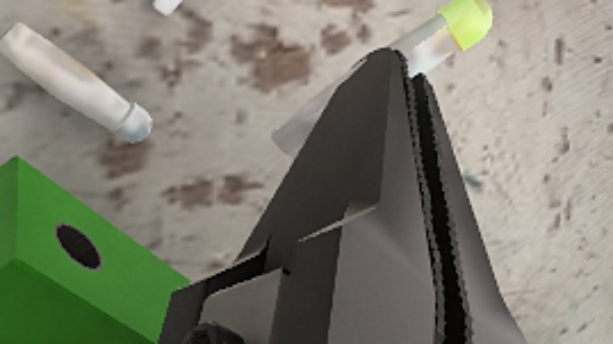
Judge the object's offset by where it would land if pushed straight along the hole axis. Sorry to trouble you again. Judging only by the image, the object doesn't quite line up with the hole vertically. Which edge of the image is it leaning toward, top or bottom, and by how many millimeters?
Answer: Bottom, 4.4 mm

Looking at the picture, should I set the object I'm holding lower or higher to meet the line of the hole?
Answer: higher

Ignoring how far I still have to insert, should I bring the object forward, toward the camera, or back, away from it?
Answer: I should bring it forward.
